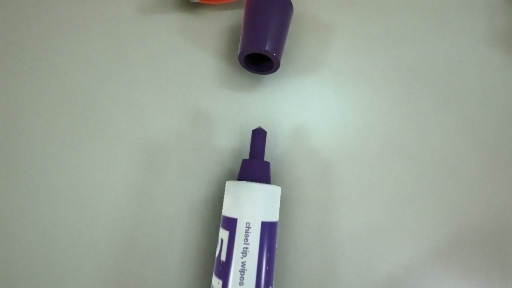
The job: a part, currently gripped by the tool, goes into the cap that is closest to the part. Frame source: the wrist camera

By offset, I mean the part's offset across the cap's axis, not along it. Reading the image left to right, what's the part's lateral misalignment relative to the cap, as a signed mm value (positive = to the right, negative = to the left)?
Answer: +4 mm
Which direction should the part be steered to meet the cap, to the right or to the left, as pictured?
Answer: It should be steered to the left.
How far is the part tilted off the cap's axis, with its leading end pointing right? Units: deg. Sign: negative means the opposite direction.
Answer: -3.8
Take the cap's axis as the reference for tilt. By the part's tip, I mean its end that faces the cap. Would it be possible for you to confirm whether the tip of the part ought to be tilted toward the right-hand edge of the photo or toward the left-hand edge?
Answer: It ought to be tilted toward the right-hand edge.
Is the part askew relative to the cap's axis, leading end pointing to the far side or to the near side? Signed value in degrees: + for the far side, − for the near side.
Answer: +0.6
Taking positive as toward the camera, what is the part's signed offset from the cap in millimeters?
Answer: +1 mm
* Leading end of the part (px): (260, 125)
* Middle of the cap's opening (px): (258, 63)
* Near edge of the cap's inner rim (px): (260, 53)
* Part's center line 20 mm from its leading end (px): (253, 187)
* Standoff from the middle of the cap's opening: 24 mm
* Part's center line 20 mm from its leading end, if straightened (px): (249, 186)
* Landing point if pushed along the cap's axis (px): (271, 63)
